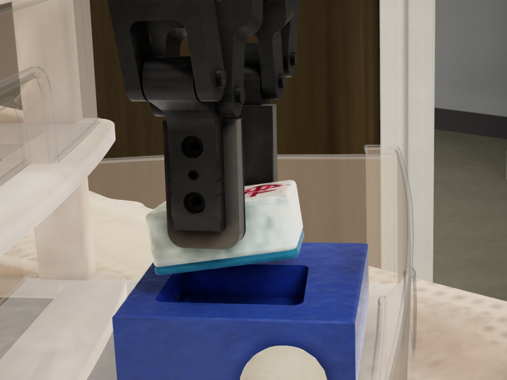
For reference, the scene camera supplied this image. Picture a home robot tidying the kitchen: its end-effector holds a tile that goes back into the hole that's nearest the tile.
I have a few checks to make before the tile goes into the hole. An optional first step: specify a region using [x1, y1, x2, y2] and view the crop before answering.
[100, 110, 370, 380]
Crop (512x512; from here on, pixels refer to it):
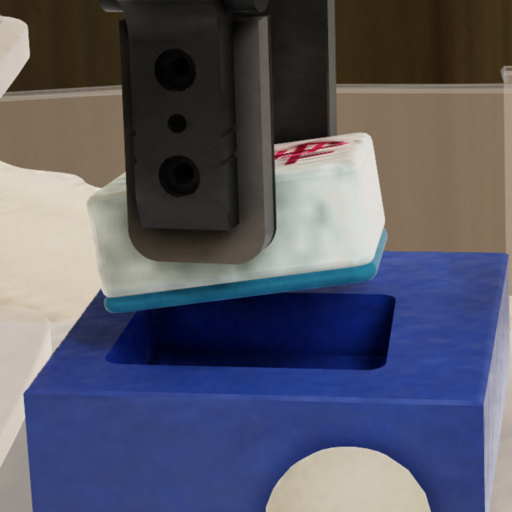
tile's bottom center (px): [256, 275]
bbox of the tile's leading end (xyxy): [101, 237, 398, 316]
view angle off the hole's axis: 69 deg
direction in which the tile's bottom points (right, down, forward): [0.16, 0.98, 0.14]
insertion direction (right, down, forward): [0.04, 0.96, 0.27]
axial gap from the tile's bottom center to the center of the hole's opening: 9.0 mm
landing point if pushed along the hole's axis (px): [258, 326]
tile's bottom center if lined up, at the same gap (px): [257, 276]

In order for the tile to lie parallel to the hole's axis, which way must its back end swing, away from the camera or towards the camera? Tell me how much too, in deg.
8 deg towards

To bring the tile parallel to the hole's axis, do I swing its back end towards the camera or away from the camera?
towards

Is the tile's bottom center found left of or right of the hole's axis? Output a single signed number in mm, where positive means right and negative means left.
-0.2

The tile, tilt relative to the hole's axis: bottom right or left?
right

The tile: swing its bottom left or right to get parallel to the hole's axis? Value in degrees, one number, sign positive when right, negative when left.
-7

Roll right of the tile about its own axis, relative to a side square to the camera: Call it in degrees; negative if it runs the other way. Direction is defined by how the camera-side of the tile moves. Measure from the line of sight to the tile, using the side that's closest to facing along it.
-12
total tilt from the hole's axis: 11 deg
